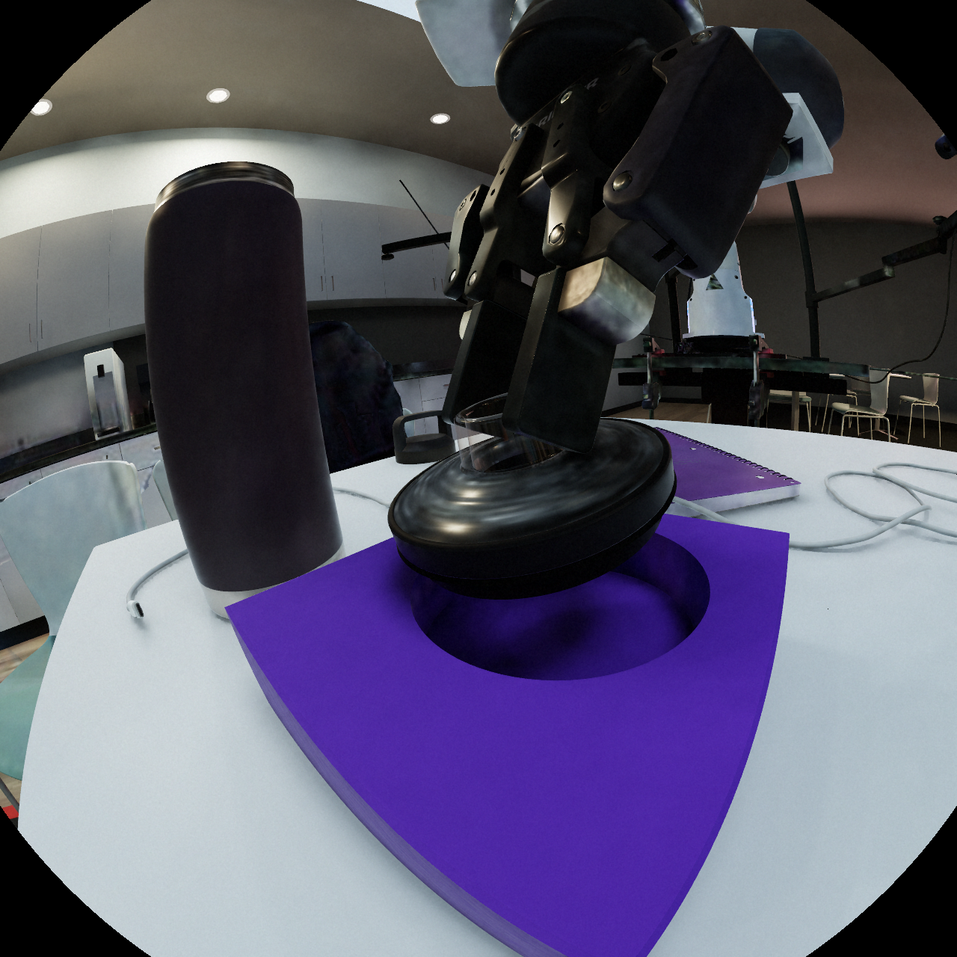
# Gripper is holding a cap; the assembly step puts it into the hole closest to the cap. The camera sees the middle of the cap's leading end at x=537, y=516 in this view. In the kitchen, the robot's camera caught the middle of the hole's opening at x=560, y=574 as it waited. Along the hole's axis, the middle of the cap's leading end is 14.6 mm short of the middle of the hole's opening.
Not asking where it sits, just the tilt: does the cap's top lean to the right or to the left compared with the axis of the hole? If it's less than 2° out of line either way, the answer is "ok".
Left

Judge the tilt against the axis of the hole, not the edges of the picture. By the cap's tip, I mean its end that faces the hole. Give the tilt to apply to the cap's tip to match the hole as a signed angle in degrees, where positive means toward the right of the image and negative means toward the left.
-10°

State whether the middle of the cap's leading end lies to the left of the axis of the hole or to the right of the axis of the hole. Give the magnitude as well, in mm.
Left, 5.6 mm

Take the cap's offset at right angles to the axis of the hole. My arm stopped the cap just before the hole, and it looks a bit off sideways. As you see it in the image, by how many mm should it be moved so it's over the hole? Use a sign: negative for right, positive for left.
-5.6 mm

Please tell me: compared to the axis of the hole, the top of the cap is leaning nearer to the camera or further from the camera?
Nearer

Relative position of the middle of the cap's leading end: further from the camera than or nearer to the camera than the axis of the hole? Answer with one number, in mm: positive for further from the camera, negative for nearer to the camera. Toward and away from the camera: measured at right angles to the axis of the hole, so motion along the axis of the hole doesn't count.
7.6

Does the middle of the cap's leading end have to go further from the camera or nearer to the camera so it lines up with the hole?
Nearer
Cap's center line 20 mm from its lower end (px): x=519, y=450
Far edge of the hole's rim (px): x=555, y=519
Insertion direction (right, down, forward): [0.10, 0.96, 0.26]
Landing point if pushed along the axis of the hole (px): x=540, y=562
